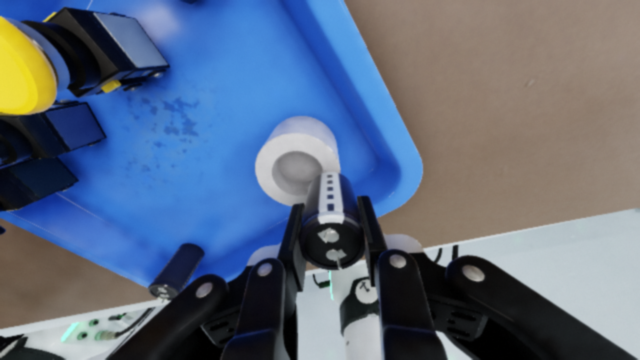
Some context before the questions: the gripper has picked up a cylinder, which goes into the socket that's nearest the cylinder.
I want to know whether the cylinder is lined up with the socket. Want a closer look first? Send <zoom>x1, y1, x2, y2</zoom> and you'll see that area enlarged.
<zoom>240, 120, 440, 320</zoom>
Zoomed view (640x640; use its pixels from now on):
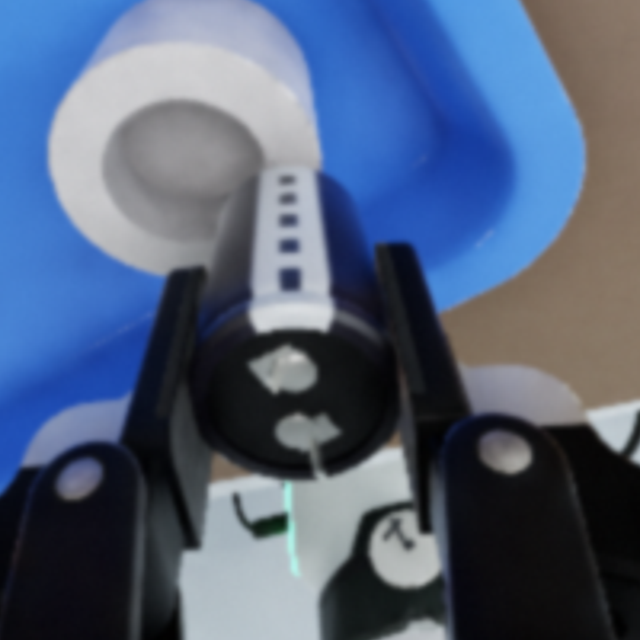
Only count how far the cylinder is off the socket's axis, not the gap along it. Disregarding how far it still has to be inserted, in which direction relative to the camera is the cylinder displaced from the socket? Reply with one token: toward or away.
away
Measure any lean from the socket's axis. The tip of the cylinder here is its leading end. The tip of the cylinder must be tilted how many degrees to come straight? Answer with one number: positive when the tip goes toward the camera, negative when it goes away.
+9.4°
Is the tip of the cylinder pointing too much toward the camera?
No
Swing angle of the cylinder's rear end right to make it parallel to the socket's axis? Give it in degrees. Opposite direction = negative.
1.8
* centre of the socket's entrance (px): (185, 175)
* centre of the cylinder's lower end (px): (290, 231)
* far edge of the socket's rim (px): (183, 242)
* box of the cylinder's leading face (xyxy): [219, 164, 362, 293]
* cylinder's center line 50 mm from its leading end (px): (295, 392)
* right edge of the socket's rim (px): (267, 182)
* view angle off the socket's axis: 31.7°
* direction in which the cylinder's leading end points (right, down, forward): [0.04, -0.39, 0.92]
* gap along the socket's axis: 8 mm
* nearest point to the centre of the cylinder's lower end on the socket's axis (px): (180, 196)
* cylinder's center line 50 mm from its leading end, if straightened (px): (300, 435)
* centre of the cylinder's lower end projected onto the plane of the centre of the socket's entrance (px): (289, 209)
